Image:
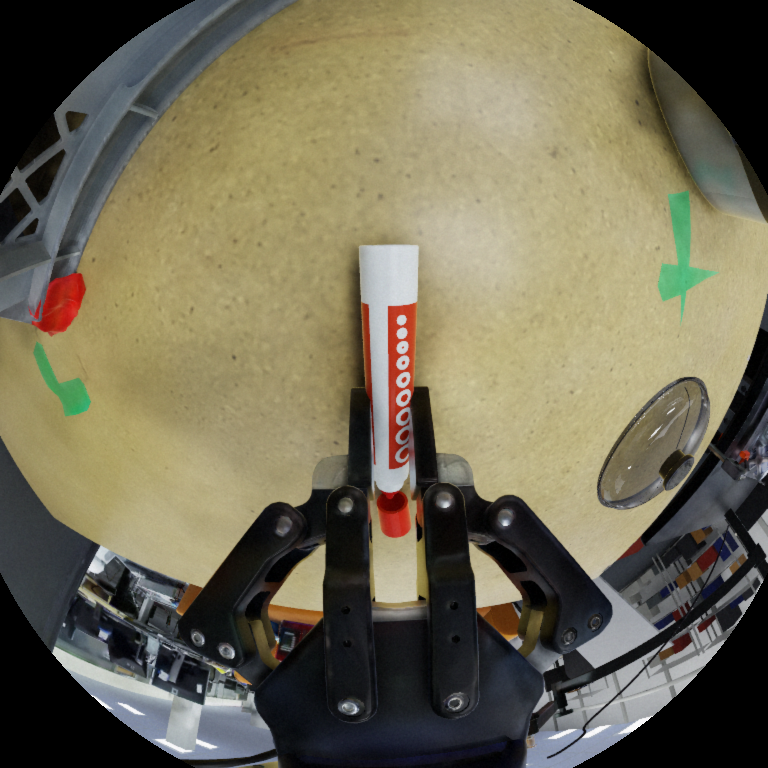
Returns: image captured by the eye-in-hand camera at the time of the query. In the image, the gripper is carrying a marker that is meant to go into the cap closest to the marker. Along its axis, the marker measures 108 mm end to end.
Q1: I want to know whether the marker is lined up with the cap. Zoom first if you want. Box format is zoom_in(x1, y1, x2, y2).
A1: zoom_in(310, 460, 430, 580)
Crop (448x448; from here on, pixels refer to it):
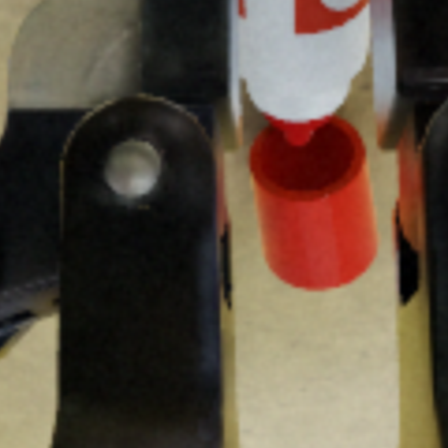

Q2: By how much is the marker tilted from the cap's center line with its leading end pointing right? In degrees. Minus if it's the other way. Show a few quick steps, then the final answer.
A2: Leading end at (298, 136)
20 mm back along its center line: (298, 24)
If it were straight, that would be at (280, 28)
The difference has a component of 17.7 px right
At about 8.7 px/mm, that's 17.7 / 8.7 = 2.0 mm
Its rear end leans asin(2.0 / 20) = 6° that way, so its leading end points left
Final answer: -6

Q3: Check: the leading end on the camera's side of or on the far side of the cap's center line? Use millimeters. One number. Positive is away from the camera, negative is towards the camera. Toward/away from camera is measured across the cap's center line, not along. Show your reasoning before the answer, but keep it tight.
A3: Leading end at (298, 136), cap at (306, 154)
Gap along the axis ≈ 12.8 mm
Pushed straight in, it lands at (307, 194)
Its miss has a component of 39.4 px towards the camera
Scale that way ≈ 5.65 px/mm
Offset = 39.4 / 5.65 = 7.0 mm
Final answer: -7.0
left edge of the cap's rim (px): (259, 161)
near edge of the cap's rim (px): (312, 191)
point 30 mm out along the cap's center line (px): (283, 4)
